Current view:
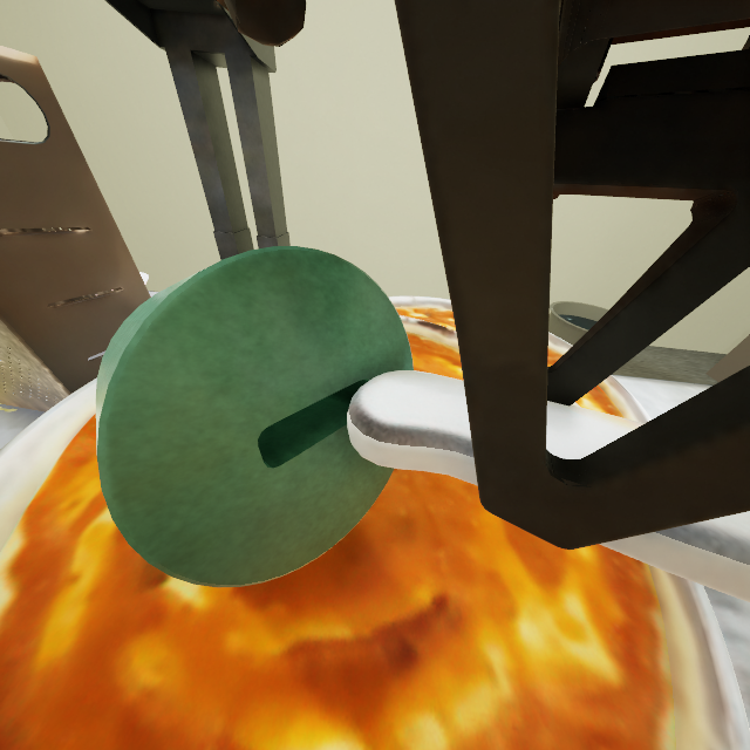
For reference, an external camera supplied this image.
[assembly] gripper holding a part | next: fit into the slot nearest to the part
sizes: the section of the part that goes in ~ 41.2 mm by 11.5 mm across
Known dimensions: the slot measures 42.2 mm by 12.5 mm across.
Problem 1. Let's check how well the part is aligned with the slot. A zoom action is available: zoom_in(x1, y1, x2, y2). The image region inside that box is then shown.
zoom_in(150, 280, 470, 600)
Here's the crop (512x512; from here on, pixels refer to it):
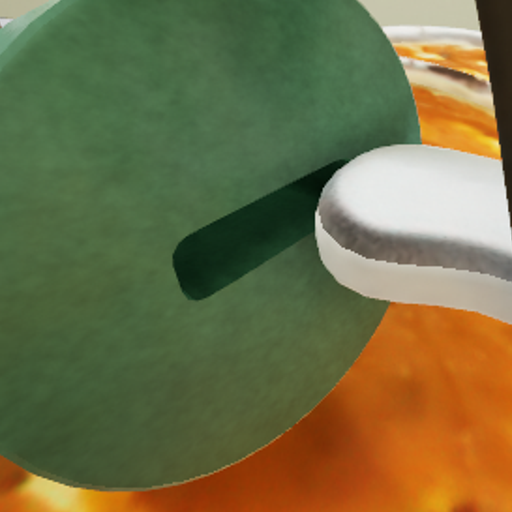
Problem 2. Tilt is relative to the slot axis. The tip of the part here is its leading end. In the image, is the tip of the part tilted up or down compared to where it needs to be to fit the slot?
up
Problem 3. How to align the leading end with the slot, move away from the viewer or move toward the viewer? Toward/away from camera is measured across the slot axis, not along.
Toward
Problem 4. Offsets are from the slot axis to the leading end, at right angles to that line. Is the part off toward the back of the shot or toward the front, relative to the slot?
Toward the back
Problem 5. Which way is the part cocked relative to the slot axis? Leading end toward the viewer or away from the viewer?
Toward
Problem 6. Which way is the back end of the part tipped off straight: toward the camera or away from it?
The back end is tipped away from the camera.
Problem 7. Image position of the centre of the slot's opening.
(282, 219)
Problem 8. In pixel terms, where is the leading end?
(339, 183)
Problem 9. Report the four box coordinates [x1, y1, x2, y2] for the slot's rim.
[173, 158, 358, 301]
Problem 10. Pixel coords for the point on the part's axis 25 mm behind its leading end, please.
(455, 223)
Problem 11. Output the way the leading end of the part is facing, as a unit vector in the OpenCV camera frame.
[-0.86, -0.25, 0.45]
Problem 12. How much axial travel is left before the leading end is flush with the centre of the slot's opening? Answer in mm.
2.7 mm
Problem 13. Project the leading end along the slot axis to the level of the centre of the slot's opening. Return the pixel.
(330, 181)
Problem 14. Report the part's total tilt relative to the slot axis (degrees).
16 degrees
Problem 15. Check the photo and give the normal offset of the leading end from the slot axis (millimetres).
13.6 mm
